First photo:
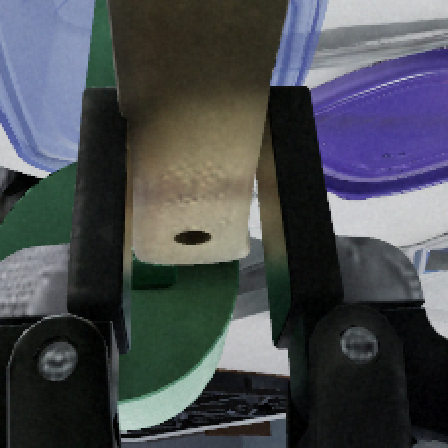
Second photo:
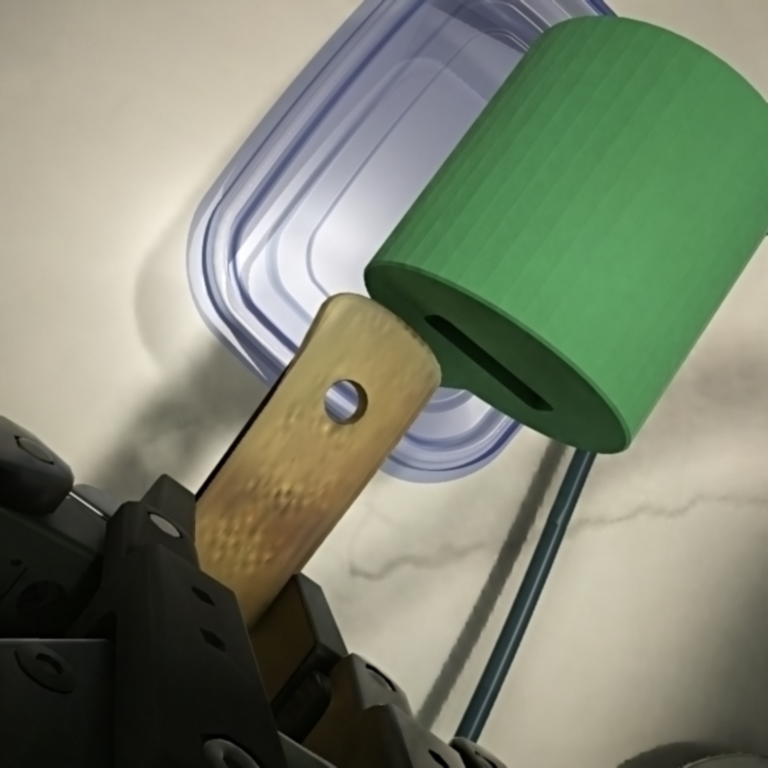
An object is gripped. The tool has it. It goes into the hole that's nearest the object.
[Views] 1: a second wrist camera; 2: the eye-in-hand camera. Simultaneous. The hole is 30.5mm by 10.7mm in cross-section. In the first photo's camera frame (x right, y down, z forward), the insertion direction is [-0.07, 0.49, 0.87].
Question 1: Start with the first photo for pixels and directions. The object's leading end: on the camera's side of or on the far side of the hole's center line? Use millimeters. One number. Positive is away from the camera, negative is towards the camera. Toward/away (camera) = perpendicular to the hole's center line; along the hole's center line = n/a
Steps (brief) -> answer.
The first photo: leading end at [193, 252], hole at [113, 268]
The second photo: leading end at [400, 318], hole at [488, 364]
Let g be the gap along the axis, d the offset away from the first photo's camera, and s the offset to the right in the first photo
s ≈ 19.2 mm
In the first photo it looks -2.0 mm out along the axis: 0.29 g + 0.94 d - 0.17 s = -2.0
In the second photo it looks 2.5 mm out along the axis: 0.97 g + 0.25 d - 0.06 s = 2.5
Solving: g = 3.7 mm, d = 0.2 mm
Final answer: 0.2

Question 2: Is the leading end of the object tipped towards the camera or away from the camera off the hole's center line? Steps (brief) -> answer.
Leading end at [193, 252]
50 mm back along its center line: [196, 156]
If it were straight, that would be at [197, 167]
The difference has a component of 11.4 px away from the camera
At about 5.07 px/mm, that's 11.4 / 5.07 = 2.2 mm
Its tail end leans asin(2.2 / 50) = 3° that way, so its leading end points towards the camera
Final answer: towards

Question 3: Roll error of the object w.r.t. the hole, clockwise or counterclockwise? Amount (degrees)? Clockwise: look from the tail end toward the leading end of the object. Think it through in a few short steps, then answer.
Across its leading end, its midline runs from [155, 254] to [231, 251]
Matched to the hole, that would run from [155, 254] to [231, 251]
So it's rolled about 0°
Final answer: 0 degrees

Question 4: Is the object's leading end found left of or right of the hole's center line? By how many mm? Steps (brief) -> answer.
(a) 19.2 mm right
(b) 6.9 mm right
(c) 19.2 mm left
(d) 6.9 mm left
Leading end at [193, 252], hole at [113, 268]
Gap along the axis ≈ 3.7 mm
Pushed straight in, it lands at [192, 257]
Its miss has a component of 80.3 px right
Scale that way ≈ 4.18 px/mm
Offset = 80.3 / 4.18 = 19.2 mm
Final answer: a

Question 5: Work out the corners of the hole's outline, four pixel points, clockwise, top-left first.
[49, 250], [176, 244], [178, 287], [47, 294]

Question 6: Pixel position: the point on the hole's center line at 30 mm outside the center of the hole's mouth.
[102, 226]

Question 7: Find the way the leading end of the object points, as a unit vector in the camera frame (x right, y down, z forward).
[-0.06, 0.53, 0.85]

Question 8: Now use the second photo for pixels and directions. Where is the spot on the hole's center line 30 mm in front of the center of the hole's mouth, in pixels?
[400, 491]

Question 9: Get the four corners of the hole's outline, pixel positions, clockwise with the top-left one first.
[420, 317], [439, 313], [558, 411], [533, 410]

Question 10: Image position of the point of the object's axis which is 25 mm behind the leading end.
[321, 425]

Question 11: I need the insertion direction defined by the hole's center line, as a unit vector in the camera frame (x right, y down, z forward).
[0.58, -0.80, 0.17]

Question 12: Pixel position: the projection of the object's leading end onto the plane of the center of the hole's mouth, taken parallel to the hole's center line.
[411, 303]

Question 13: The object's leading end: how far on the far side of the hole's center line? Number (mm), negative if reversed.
-3.2

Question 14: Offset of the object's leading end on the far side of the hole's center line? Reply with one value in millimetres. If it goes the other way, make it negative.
-3.2
